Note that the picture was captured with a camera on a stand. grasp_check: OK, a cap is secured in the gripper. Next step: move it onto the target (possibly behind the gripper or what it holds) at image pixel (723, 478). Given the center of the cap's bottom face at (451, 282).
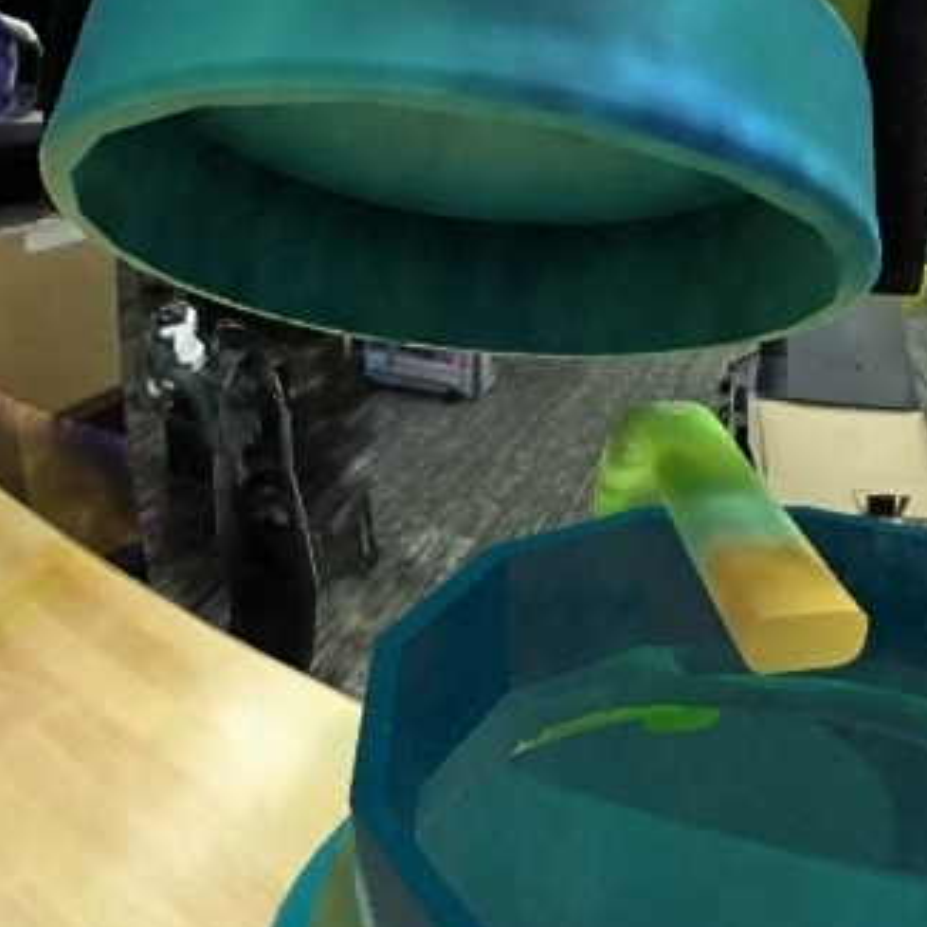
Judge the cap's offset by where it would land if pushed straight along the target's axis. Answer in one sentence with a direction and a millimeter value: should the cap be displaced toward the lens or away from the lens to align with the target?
It should be displaced 1 mm away from the lens.
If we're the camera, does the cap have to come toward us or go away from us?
away from us
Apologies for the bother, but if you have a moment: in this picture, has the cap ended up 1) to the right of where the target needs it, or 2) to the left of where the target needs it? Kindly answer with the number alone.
2
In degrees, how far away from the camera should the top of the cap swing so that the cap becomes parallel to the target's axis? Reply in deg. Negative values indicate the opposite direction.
-27
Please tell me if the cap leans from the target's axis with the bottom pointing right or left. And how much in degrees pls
Right, 1 degree
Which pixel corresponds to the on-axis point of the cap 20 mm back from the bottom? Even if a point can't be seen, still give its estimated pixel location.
(480, 66)
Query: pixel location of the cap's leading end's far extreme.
(495, 356)
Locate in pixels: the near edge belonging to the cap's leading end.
(346, 87)
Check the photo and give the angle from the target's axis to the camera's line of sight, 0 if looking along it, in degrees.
66 degrees
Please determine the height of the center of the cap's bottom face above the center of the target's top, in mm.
16 mm
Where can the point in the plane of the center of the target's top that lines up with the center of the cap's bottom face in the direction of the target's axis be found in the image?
(447, 464)
